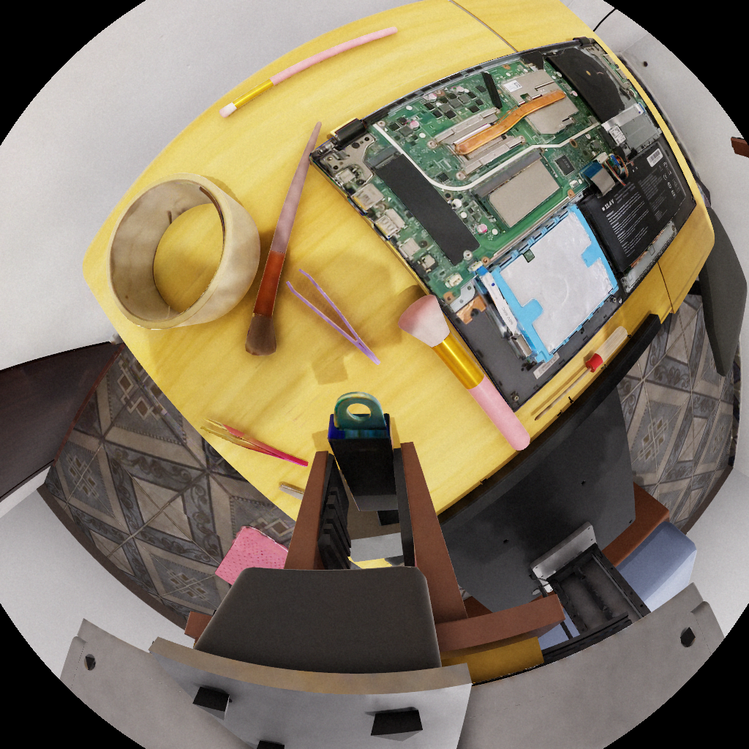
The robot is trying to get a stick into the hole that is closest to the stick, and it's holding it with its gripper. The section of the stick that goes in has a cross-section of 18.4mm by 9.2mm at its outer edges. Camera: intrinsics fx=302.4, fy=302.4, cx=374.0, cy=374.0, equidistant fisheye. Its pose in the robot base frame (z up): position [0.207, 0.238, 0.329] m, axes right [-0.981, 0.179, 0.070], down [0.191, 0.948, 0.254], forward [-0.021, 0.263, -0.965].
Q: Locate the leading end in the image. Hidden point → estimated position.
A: [379, 501]

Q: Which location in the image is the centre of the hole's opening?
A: [395, 515]

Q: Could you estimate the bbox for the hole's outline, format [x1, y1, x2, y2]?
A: [376, 504, 415, 526]

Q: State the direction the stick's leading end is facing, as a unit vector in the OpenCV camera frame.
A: [0.11, 0.75, 0.65]

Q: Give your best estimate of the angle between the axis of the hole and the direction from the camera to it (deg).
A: 27

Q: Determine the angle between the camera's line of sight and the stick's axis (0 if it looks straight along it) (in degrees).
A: 25

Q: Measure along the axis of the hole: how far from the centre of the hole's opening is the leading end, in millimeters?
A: 30.1 mm

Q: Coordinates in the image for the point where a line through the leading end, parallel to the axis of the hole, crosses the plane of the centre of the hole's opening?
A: [387, 528]

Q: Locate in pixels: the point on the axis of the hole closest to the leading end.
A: [389, 486]

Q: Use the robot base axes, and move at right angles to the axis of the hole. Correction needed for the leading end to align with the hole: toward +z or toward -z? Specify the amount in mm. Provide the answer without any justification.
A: 6.6 mm -z

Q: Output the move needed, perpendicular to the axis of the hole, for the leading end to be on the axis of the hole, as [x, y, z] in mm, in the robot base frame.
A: [-5.6, -2.5, -6.6]

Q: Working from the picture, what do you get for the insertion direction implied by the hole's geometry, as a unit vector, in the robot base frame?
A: [0.00, 0.93, -0.36]

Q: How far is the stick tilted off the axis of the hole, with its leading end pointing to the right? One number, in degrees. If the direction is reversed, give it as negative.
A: -1

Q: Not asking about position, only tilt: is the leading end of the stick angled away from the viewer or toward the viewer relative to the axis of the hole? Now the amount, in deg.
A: 5° away

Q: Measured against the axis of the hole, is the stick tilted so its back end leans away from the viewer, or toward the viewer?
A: Toward

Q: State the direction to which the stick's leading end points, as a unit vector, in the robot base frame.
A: [0.02, 0.90, -0.43]

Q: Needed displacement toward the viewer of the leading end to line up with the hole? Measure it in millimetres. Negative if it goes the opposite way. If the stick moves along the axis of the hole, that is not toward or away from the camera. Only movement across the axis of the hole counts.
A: -6.8

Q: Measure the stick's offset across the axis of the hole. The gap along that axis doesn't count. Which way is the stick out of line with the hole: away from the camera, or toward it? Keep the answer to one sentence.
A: It is out of line toward the camera.

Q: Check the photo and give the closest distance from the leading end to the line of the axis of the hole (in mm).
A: 9.0
